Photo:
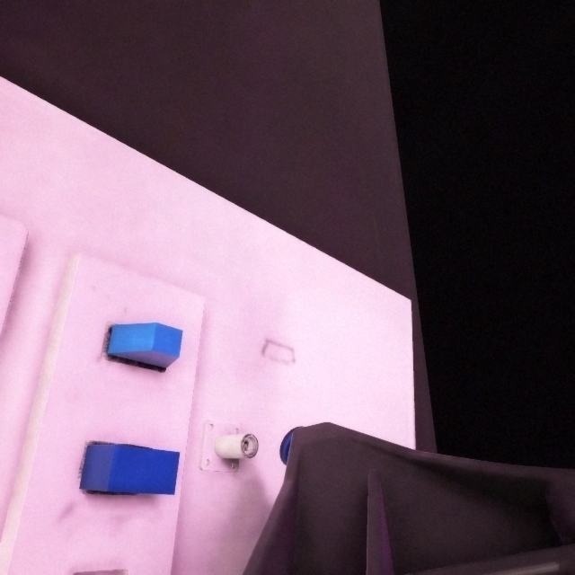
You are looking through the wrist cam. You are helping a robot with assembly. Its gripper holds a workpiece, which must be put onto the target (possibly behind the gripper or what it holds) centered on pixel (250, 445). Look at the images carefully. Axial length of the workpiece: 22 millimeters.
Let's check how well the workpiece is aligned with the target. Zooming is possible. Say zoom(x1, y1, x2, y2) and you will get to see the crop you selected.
zoom(230, 400, 330, 500)
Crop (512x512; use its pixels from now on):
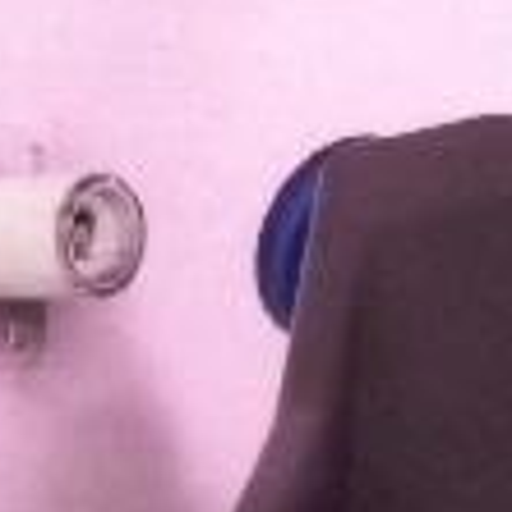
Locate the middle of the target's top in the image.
[105, 235]
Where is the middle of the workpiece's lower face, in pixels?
[340, 236]
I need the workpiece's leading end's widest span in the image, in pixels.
222 px
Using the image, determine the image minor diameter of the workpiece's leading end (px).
160 px
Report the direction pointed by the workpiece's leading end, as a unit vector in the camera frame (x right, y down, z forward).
[-0.57, -0.12, 0.81]
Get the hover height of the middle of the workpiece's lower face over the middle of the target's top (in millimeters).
21.7 mm
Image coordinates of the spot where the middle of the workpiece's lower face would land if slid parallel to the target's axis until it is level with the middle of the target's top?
[107, 239]
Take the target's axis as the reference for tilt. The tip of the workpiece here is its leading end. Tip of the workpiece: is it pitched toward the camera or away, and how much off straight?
Away, 9.4°
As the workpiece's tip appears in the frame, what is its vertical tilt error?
Tip tilted up
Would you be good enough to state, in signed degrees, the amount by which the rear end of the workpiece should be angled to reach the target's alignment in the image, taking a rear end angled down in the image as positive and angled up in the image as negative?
-21.3°
